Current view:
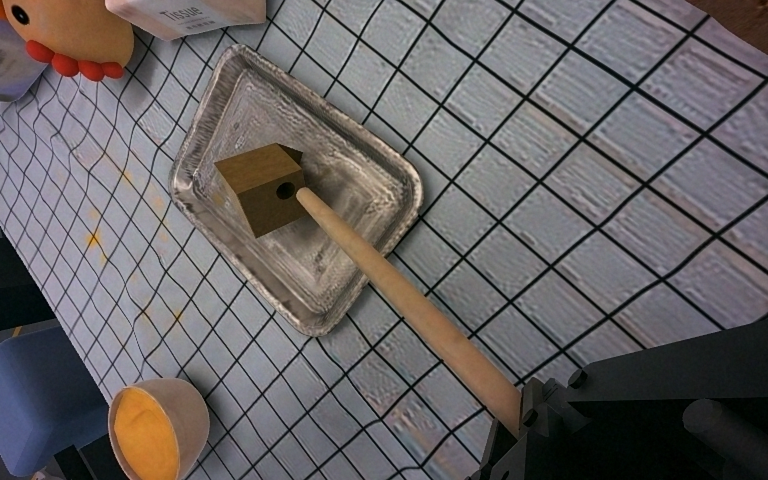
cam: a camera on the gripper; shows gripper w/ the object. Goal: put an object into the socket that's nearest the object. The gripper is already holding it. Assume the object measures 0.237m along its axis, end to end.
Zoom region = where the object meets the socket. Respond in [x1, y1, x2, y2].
[240, 150, 340, 250]
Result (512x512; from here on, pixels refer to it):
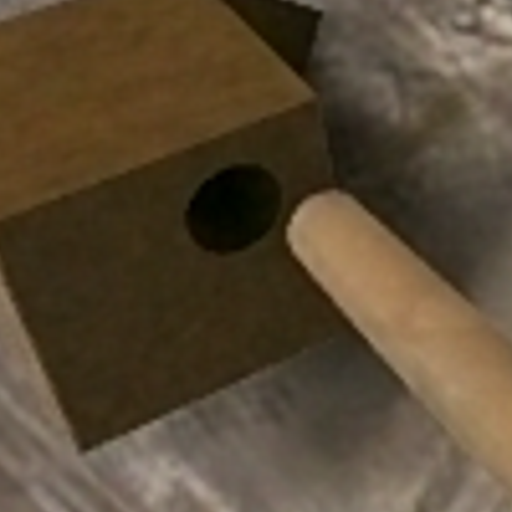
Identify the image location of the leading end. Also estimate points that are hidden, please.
[322, 224]
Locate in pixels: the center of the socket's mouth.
[235, 210]
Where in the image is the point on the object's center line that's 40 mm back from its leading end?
[458, 365]
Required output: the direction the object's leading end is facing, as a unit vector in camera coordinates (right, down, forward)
[-0.60, -0.55, 0.58]
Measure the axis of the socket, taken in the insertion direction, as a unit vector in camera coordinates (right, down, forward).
[-0.63, -0.61, 0.48]
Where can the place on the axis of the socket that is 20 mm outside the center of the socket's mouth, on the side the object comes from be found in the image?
[301, 283]
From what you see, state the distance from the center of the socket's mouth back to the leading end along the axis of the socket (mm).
14 mm
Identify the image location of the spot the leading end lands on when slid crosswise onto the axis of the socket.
[280, 261]
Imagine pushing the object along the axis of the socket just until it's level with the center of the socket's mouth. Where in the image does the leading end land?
[276, 175]
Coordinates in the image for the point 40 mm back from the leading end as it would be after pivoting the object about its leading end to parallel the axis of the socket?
[472, 384]
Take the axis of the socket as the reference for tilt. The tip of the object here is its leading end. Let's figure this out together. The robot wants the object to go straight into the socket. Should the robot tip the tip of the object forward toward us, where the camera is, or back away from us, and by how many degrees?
Forward toward us, 6.7 degrees.
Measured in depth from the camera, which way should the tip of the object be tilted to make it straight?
Toward the camera
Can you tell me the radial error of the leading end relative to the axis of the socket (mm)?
8 mm
